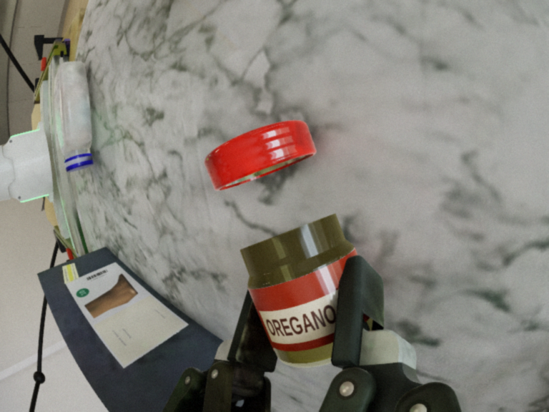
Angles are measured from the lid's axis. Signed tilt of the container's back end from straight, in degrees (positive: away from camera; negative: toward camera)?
-11.0°

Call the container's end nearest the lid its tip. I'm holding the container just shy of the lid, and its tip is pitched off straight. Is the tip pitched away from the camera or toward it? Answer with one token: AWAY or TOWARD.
AWAY

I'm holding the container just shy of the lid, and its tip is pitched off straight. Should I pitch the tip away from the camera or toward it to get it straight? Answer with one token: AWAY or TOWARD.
TOWARD
